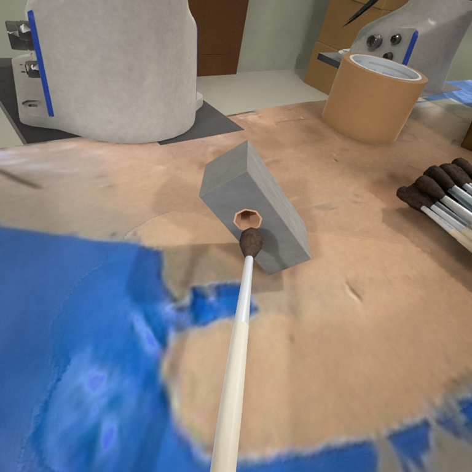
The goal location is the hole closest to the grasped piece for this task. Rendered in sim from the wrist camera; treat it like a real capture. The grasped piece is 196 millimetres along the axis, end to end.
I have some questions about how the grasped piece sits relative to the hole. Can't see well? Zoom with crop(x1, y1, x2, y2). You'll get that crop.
crop(210, 180, 320, 290)
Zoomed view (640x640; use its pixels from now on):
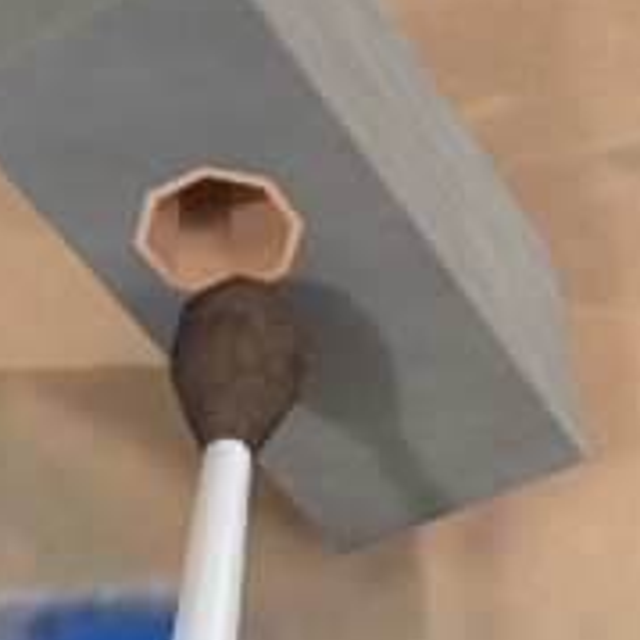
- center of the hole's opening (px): (218, 234)
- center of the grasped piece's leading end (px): (246, 303)
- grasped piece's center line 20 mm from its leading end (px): (227, 456)
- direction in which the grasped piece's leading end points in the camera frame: [0.12, -0.63, 0.76]
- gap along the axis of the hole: 7.6 mm
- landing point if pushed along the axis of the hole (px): (246, 249)
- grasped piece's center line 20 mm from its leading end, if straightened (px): (245, 465)

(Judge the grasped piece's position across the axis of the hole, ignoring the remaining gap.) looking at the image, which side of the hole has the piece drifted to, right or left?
right

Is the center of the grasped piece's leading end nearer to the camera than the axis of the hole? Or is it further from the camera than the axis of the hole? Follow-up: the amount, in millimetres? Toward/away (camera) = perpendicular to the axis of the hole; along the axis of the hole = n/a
1.8 mm further

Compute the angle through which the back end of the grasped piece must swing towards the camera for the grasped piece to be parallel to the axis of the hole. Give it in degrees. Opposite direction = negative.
-3

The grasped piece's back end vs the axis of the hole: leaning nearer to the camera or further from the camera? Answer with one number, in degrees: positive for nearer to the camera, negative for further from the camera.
3

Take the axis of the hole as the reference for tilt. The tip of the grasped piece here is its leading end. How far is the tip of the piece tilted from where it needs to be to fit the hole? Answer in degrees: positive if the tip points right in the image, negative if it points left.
+4°
